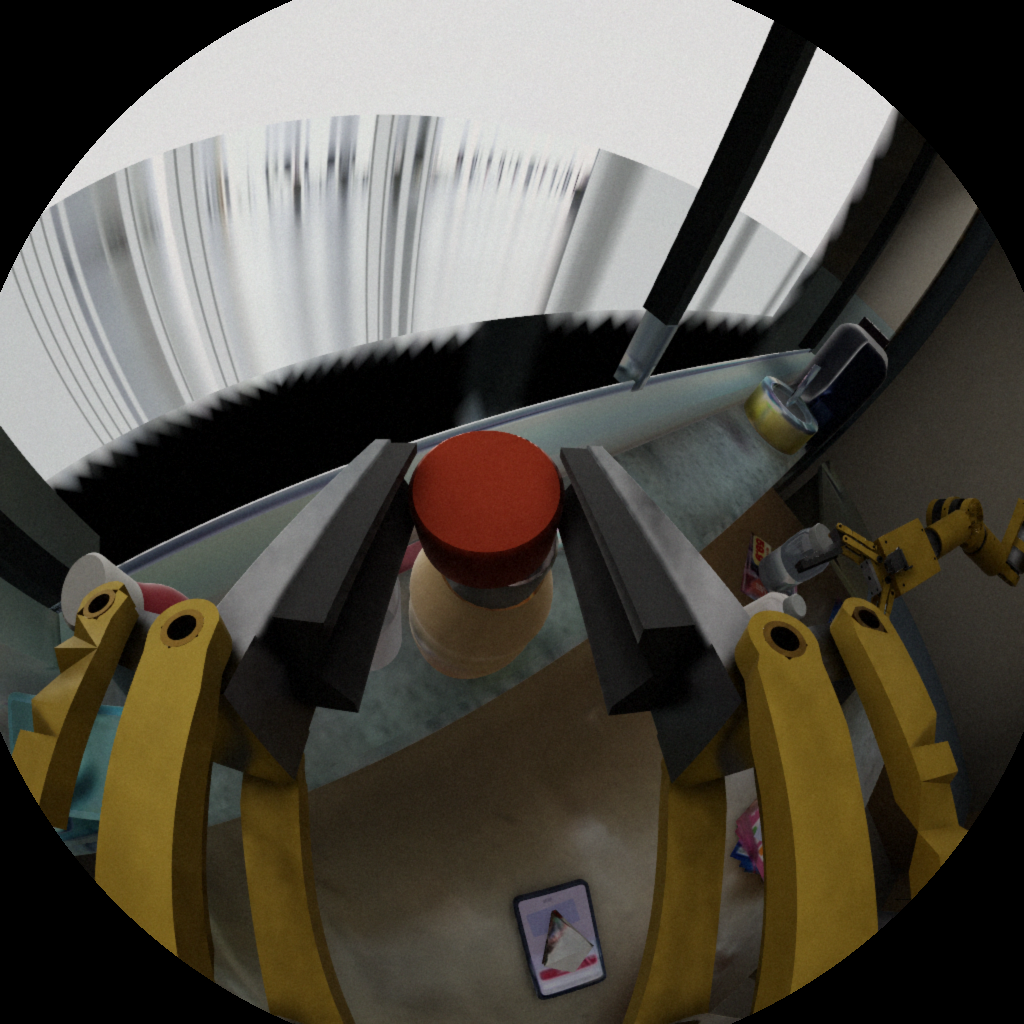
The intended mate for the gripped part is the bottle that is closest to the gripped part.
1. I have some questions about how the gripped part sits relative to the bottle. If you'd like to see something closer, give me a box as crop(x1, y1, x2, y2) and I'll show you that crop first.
crop(340, 410, 630, 700)
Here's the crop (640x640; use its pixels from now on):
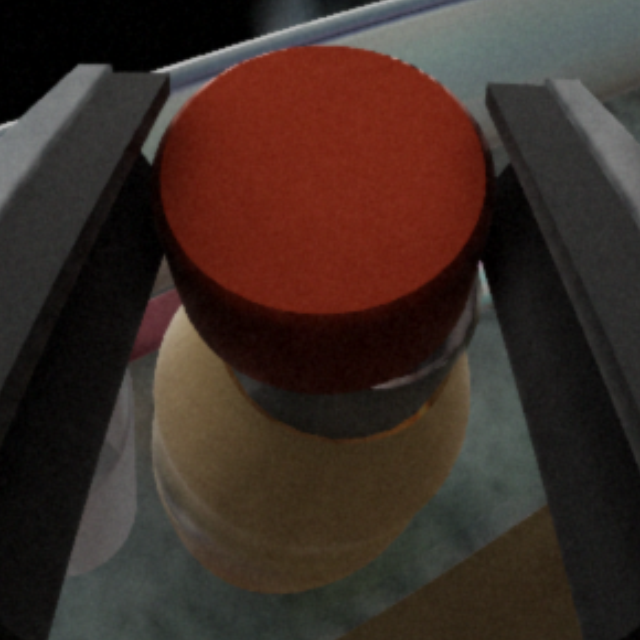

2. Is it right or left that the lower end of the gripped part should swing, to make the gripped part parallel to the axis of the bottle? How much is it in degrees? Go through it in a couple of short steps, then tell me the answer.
Lower end at x=324, y=252
20 mm back along its center line: x=322, y=165
If it were straight, that would be at x=352, y=164
The difference has a component of 27.9 px left
At about 8.84 px/mm, that's 27.9 / 8.84 = 3.2 mm
Its tail end leans asin(3.2 / 20) = 9° that way, so its lower end points right
Answer: Left, 9°

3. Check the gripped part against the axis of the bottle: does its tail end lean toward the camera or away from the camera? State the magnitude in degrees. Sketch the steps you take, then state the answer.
Lower end at x=324, y=252
20 mm back along its center line: x=322, y=165
If it were straight, that would be at x=352, y=164
The difference has a component of 9.4 px toward the camera
At about 7.04 px/mm, that's 9.4 / 7.04 = 1.3 mm
Its tail end leans asin(1.3 / 20) = 4° that way, so its lower end points away from the camera
Answer: Toward, 4°

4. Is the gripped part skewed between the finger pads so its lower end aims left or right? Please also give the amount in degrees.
Right, 1°
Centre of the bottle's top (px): x=359, y=275
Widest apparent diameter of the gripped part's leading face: 298 px
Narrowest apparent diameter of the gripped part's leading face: 260 px
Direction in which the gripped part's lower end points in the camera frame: [-0.05, 0.52, 0.85]
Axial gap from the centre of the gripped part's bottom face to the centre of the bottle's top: 5.0 mm
